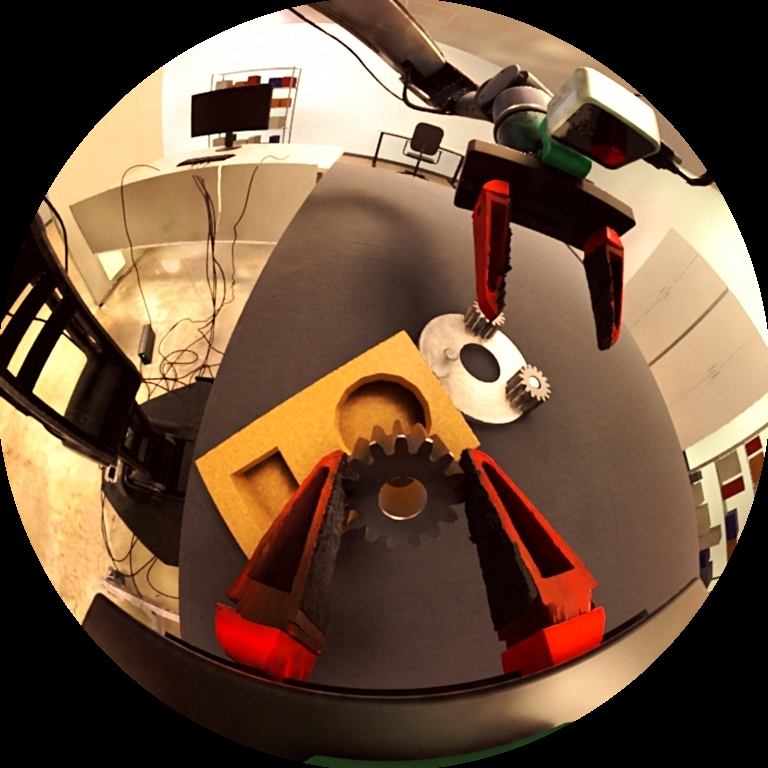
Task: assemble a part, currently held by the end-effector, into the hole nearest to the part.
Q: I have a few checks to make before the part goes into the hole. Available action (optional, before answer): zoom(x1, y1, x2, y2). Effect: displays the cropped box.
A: zoom(210, 300, 530, 620)
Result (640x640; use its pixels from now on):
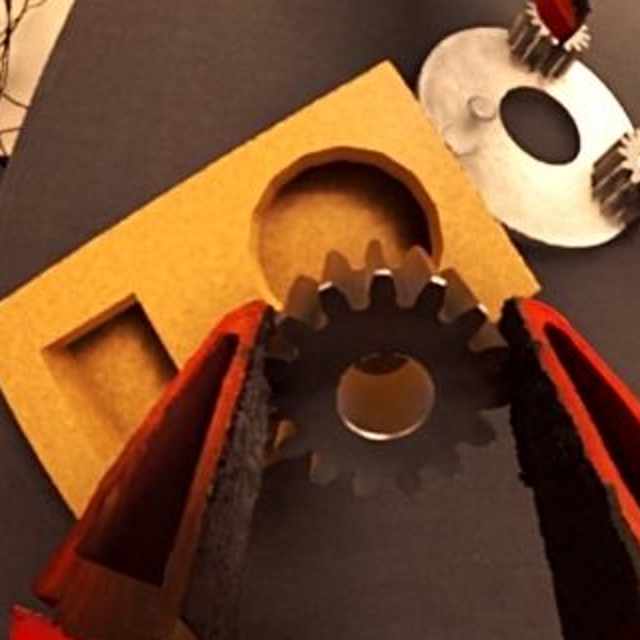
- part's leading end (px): (378,341)
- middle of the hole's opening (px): (345,241)
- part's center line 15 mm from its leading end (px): (382,372)
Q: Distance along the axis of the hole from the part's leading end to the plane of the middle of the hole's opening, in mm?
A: Hard to tell when looking along the axis: roughly 6 to 18 mm. A side view would help.
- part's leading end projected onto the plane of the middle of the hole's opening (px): (375,336)
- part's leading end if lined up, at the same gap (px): (346,238)
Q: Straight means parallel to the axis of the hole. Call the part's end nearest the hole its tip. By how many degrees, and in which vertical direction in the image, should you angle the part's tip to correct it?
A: 15° down
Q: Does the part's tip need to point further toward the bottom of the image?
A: Yes
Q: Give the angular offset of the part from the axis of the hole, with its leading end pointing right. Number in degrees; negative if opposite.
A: 2
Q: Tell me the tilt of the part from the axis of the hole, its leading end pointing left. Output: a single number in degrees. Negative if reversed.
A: -2
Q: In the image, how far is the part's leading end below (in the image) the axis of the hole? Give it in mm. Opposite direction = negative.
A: 21.0
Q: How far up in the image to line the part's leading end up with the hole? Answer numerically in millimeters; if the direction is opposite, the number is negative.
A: 21.0
